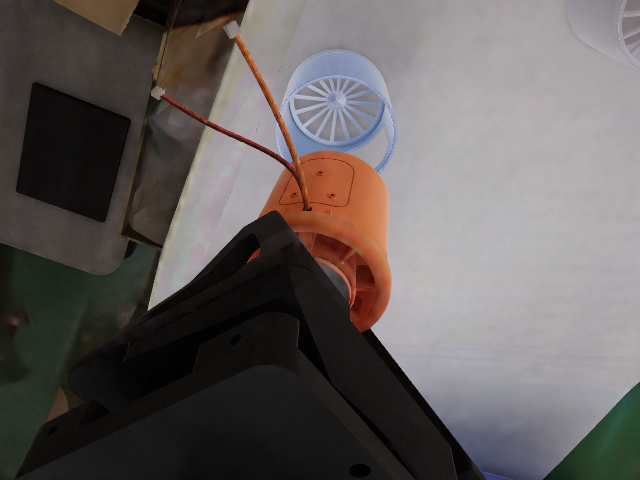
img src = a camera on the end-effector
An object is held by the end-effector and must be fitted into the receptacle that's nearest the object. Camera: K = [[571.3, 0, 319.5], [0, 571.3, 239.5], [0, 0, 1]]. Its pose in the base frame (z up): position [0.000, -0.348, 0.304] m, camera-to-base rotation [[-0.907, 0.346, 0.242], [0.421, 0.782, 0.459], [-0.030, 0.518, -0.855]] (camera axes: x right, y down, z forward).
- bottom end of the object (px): (331, 201)
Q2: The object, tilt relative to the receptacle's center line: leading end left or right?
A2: right
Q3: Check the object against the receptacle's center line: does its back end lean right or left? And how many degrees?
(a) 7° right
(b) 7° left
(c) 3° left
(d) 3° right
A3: b
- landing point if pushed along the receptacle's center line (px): (332, 171)
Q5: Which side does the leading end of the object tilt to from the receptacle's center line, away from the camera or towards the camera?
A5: towards
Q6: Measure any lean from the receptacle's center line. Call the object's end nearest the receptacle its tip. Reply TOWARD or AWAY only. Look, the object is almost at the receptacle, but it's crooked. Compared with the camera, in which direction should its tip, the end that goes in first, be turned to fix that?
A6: AWAY
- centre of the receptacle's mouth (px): (336, 136)
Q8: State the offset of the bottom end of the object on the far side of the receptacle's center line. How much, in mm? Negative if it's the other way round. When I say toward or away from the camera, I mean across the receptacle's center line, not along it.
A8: 17.7
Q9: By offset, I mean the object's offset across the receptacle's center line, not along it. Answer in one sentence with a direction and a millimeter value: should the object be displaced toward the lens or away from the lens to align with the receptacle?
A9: It should be displaced 17.7 mm toward the lens.
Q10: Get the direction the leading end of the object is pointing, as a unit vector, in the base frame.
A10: [-0.16, -0.03, -0.99]
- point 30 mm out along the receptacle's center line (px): (335, 162)
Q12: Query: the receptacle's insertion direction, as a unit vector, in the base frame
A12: [0.00, 0.00, -1.00]
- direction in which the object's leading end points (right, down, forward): [0.16, -0.59, 0.79]
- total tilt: 9°
